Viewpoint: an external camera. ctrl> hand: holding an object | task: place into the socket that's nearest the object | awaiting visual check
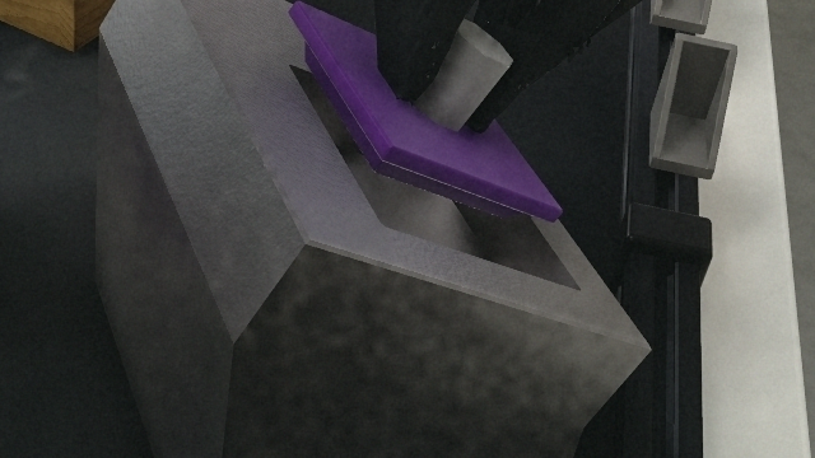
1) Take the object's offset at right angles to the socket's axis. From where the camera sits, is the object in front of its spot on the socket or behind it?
behind
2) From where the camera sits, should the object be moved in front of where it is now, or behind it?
in front
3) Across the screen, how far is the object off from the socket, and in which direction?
10.0 mm to the left
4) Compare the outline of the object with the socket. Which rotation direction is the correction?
Clockwise
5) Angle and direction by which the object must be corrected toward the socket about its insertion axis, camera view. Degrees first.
3° clockwise
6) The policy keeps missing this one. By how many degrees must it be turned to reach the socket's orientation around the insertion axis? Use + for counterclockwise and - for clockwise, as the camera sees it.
-3°
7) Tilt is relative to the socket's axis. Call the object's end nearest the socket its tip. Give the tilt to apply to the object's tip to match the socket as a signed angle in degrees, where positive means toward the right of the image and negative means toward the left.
+2°
